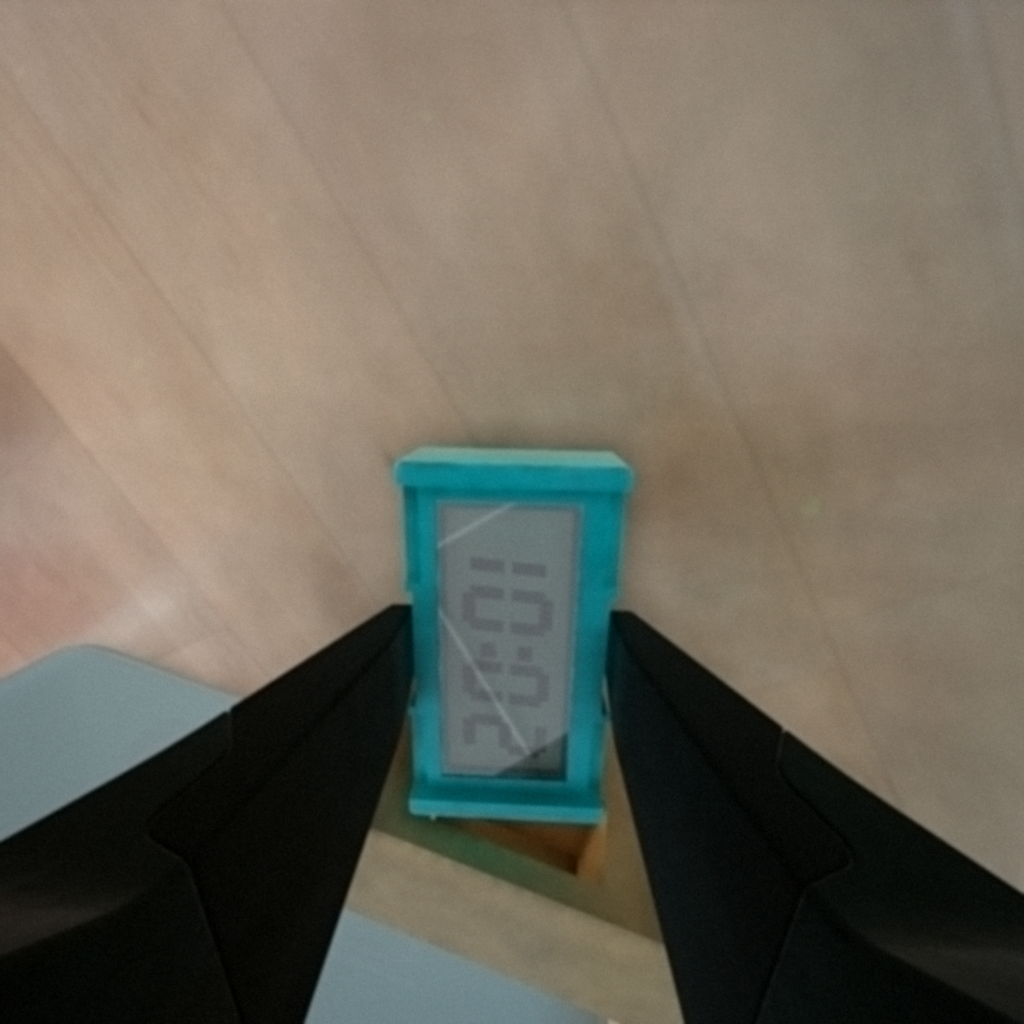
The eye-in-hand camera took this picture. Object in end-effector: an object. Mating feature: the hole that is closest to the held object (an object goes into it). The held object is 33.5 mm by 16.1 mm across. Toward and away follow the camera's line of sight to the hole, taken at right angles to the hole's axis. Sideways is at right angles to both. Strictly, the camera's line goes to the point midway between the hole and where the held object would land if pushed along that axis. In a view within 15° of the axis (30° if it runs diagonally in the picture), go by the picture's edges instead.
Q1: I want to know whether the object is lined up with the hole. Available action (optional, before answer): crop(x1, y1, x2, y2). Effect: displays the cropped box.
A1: crop(230, 370, 860, 1000)
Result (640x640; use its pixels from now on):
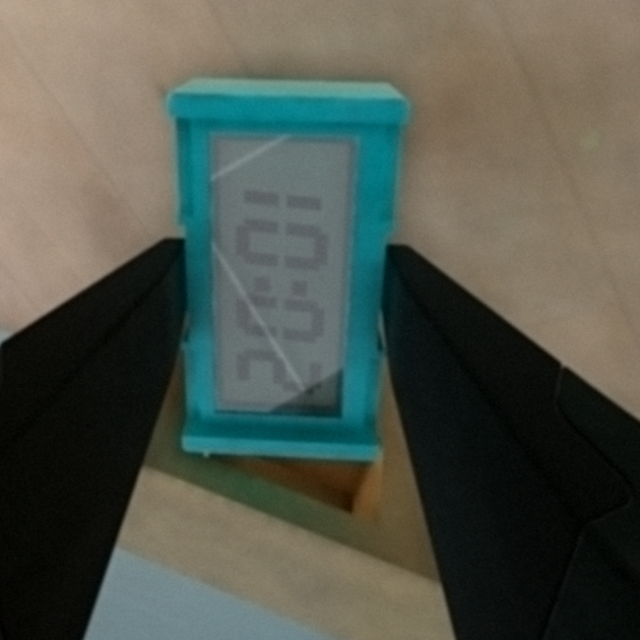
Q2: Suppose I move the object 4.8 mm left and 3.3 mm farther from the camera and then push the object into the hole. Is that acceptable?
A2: Not yet. That move goes the wrong way. Tilt the object's back end 15° right and 5° closer to the camera, pivoting on its leading end. Roll it 9° clockwise, as seen from its back end. Shift the object 4.8 mm right and 3.3 mm farther from the camera. Then guide it straight in.
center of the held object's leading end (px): (281, 419)
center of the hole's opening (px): (298, 446)
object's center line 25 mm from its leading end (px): (284, 301)
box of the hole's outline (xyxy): [202, 381, 383, 525]
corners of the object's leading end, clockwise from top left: (201, 383), (366, 390), (378, 462), (182, 452)
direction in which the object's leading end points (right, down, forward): [-0.02, 0.96, 0.27]
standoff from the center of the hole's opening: 9.2 mm
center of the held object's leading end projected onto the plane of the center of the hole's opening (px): (270, 449)
